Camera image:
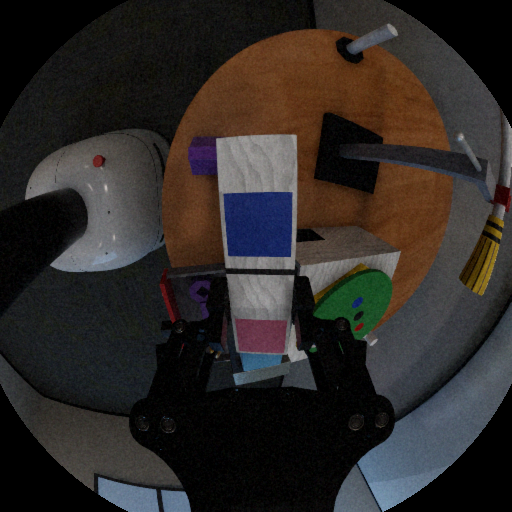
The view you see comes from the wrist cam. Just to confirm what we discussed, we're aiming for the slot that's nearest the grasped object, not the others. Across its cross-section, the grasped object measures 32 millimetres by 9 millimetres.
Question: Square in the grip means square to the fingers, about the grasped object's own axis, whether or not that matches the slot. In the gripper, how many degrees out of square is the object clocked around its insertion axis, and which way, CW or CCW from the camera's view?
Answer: 5° CW
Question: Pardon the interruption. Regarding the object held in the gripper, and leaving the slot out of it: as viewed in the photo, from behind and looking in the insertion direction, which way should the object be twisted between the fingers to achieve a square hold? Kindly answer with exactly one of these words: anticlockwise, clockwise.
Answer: anticlockwise
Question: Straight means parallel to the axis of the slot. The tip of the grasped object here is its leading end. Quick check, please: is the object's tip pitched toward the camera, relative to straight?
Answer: Yes
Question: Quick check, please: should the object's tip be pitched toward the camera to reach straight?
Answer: No
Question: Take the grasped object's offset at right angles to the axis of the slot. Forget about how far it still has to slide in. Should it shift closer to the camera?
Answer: No
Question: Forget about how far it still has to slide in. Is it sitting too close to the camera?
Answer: Yes
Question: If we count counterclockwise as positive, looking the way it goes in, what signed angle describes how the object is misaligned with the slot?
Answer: -19°
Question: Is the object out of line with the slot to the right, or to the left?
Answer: right
